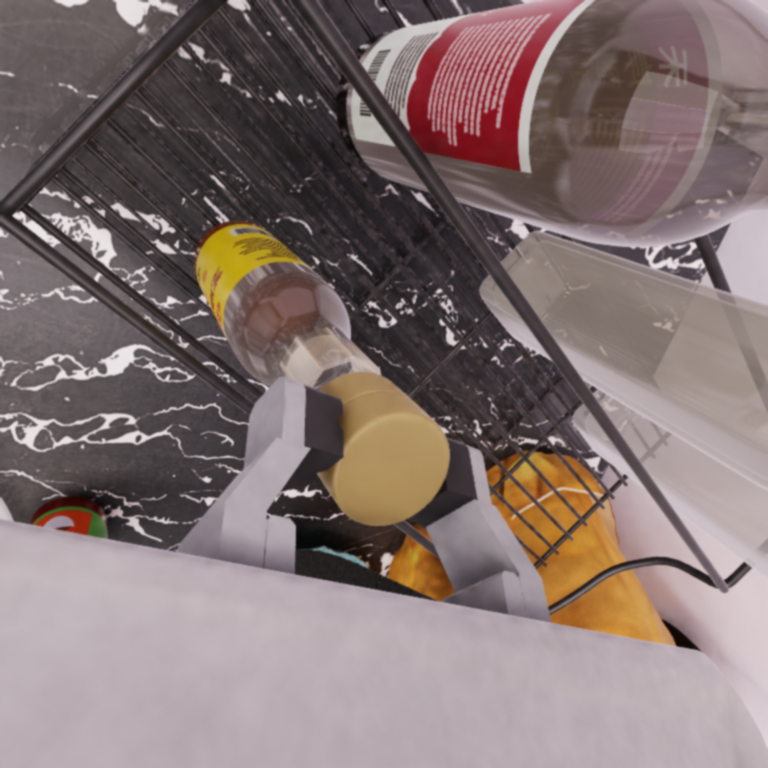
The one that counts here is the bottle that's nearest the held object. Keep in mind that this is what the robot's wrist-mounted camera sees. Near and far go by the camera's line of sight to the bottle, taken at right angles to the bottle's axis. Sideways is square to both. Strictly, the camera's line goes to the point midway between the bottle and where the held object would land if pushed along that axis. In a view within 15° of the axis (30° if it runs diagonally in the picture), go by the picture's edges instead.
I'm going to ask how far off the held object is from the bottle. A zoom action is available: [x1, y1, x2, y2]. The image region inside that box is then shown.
[240, 330, 440, 530]
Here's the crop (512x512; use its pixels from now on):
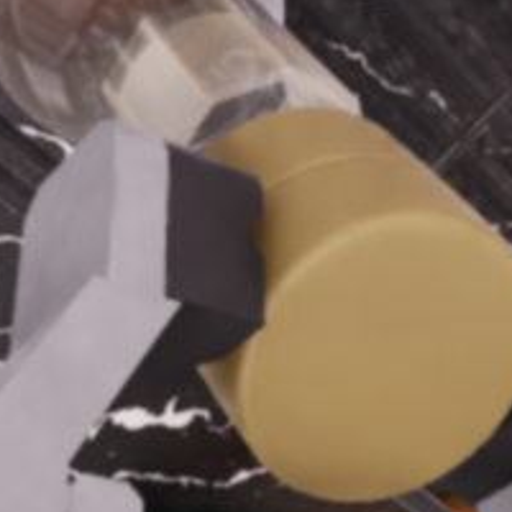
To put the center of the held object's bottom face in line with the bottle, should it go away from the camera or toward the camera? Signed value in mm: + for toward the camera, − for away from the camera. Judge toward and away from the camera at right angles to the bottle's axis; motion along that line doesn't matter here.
3.6
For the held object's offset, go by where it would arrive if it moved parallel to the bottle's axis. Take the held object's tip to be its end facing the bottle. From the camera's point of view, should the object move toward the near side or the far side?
Toward the near side.
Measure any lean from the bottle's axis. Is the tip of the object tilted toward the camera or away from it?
away
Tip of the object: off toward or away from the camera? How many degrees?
Away, 3°
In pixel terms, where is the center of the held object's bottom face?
(291, 240)
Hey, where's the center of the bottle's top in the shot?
(267, 173)
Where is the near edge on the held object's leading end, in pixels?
(212, 139)
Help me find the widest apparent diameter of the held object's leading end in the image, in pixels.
291 px
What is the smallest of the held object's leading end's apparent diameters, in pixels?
243 px
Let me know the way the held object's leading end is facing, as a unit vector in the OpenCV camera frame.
[-0.39, -0.36, 0.85]
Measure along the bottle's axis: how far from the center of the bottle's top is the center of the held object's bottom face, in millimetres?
7.1 mm
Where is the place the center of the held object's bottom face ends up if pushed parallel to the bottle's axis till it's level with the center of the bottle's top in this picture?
(268, 209)
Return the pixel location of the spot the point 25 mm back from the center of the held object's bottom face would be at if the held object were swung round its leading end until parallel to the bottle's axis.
(390, 371)
